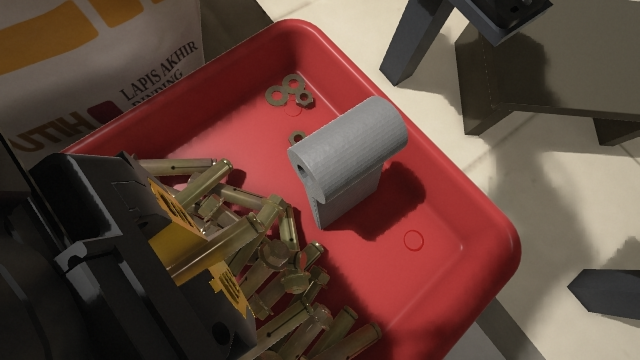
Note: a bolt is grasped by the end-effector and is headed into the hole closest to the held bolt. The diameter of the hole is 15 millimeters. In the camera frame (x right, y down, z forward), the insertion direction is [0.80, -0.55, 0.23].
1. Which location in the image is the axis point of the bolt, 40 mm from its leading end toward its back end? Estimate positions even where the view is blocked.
(184, 273)
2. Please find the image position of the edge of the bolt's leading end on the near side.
(258, 220)
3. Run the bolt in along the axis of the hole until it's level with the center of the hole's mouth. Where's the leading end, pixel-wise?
(310, 185)
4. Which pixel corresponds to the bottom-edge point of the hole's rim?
(314, 189)
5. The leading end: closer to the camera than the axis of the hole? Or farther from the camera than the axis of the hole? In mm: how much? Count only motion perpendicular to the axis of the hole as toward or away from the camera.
Hard to tell from this view: somewhere between 5 mm closer and 6 mm farther. I'd look again from closer, or from another side.
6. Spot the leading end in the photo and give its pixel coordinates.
(258, 220)
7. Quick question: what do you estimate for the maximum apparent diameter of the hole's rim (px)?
30 px
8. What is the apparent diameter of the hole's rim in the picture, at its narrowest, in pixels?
6 px
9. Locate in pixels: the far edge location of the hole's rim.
(303, 178)
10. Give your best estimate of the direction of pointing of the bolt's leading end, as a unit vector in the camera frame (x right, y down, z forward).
[0.80, -0.57, 0.21]
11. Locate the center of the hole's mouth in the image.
(305, 177)
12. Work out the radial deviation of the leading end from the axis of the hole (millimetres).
5 mm
